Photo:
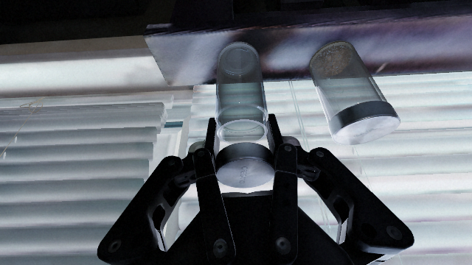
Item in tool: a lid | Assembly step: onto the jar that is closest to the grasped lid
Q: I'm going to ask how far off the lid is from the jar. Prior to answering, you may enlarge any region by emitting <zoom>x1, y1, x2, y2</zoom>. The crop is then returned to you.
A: <zoom>200, 90, 300, 190</zoom>
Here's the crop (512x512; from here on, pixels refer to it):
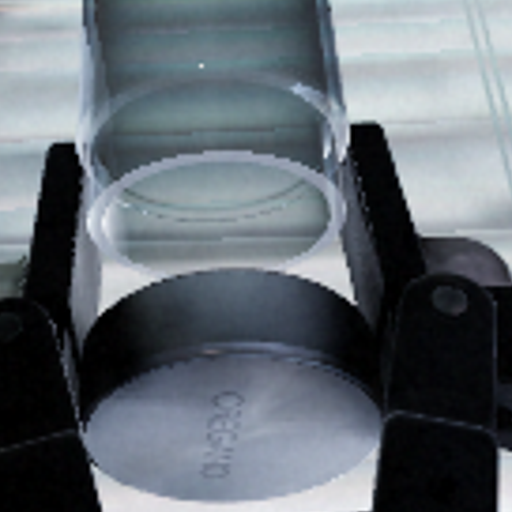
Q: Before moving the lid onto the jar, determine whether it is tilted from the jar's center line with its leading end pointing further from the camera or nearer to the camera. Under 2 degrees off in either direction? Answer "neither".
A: further
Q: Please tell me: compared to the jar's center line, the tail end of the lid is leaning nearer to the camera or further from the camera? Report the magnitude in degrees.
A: 11 degrees nearer
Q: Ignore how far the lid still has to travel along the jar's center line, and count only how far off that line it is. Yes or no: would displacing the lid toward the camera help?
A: Yes
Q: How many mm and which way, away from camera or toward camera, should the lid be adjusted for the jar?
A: 12.7 mm toward the camera.
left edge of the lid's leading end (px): [82, 365]
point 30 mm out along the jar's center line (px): [226, 420]
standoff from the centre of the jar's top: 16.0 mm
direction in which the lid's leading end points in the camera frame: [-0.02, -0.74, 0.67]
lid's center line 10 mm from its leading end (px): [231, 416]
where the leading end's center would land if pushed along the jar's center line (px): [222, 265]
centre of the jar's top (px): [216, 225]
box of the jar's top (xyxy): [89, 151, 347, 283]
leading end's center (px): [227, 358]
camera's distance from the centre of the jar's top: 13.4 cm
